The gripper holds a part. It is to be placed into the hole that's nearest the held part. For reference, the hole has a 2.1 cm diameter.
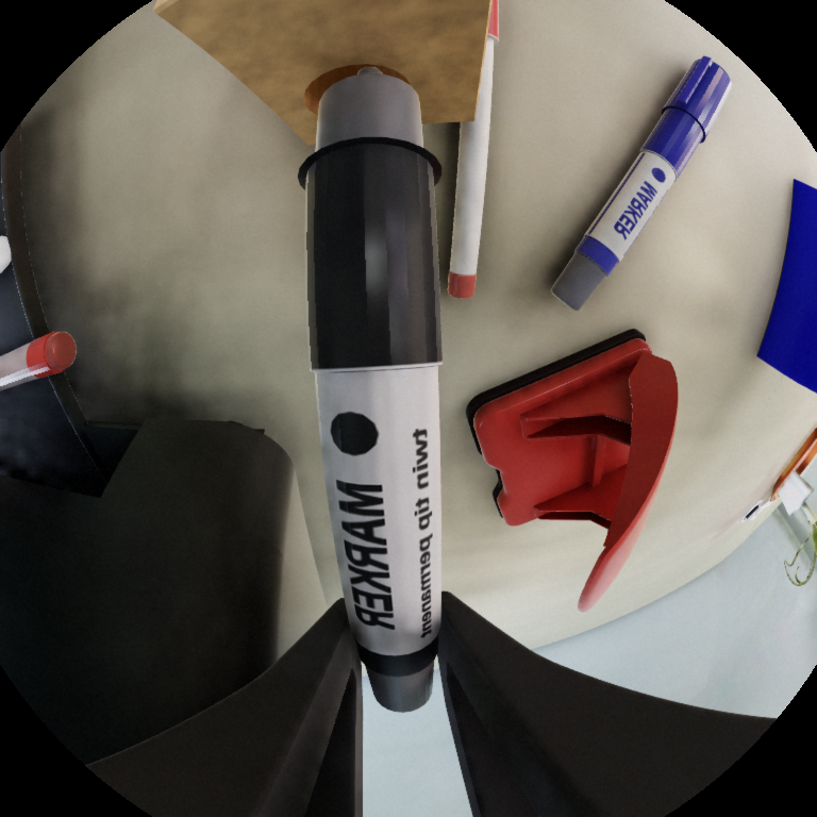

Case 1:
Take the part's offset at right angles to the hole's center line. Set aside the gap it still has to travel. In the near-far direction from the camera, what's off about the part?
It's too near the camera.

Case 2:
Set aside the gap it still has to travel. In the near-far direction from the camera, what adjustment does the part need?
Move it farther from the camera.

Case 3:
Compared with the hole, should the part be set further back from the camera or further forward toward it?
Further back

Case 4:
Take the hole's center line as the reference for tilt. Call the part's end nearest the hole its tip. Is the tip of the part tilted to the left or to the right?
The tip is tilted to the right.

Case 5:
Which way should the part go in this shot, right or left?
It should go left.

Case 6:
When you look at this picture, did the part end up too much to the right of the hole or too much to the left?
right

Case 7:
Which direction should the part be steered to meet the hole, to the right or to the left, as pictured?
It should be steered to the left.

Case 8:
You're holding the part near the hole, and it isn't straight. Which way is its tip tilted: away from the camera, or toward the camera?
away

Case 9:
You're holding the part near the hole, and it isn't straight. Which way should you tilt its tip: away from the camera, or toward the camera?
toward
